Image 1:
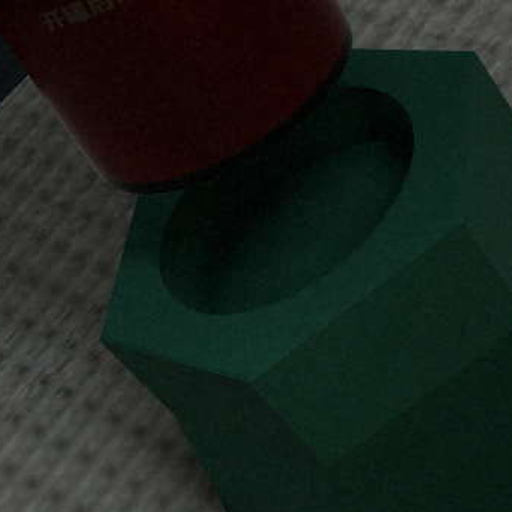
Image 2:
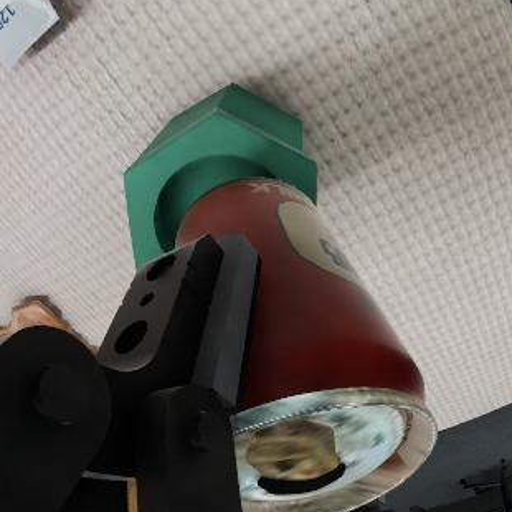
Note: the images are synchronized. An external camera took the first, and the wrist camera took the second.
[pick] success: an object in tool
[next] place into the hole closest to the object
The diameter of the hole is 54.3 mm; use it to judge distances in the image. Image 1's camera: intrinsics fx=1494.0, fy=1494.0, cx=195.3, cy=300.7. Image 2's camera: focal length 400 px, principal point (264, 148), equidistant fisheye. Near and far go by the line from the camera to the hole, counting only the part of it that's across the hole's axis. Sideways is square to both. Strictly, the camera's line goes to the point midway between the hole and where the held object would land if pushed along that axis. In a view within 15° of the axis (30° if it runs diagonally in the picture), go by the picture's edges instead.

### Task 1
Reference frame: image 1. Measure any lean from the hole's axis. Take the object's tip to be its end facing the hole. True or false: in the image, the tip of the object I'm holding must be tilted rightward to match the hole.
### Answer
True

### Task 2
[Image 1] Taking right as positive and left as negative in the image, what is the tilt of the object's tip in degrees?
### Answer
-6°

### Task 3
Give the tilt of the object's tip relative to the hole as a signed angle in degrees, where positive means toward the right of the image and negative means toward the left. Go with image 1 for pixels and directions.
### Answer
-6°

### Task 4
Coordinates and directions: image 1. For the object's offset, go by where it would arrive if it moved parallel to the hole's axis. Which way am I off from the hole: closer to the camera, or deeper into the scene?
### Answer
Deeper into the scene.

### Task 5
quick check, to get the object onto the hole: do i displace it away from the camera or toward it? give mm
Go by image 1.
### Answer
toward the camera, 9.2 mm

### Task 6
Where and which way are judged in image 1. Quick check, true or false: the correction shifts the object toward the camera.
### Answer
True
